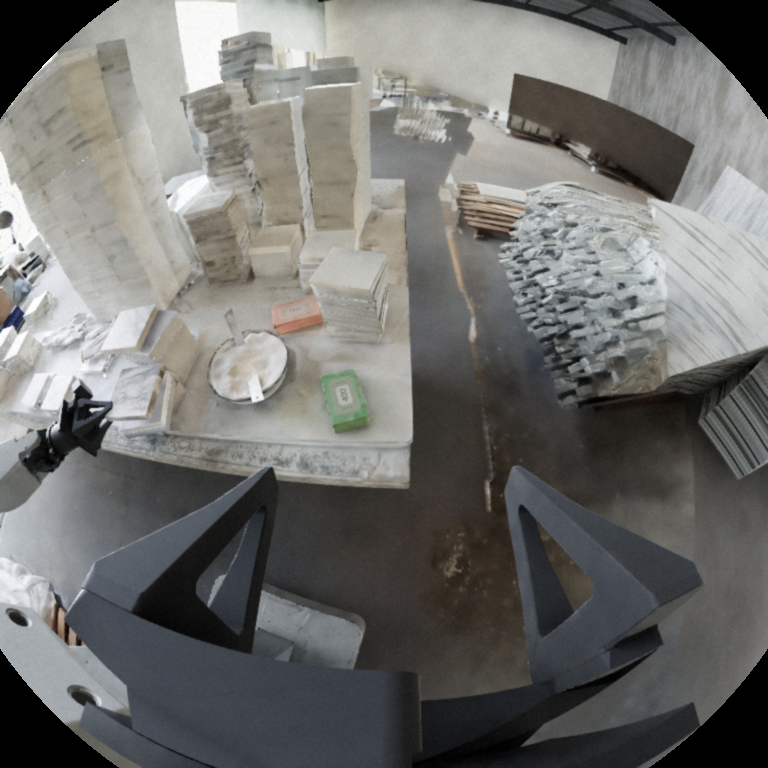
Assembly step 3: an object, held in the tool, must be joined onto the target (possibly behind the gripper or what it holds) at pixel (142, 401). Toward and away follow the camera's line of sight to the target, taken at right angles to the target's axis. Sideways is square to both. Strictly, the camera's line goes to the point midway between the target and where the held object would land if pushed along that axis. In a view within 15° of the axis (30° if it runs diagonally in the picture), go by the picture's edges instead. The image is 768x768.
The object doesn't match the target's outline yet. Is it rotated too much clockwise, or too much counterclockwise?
It's rotated too much clockwise.
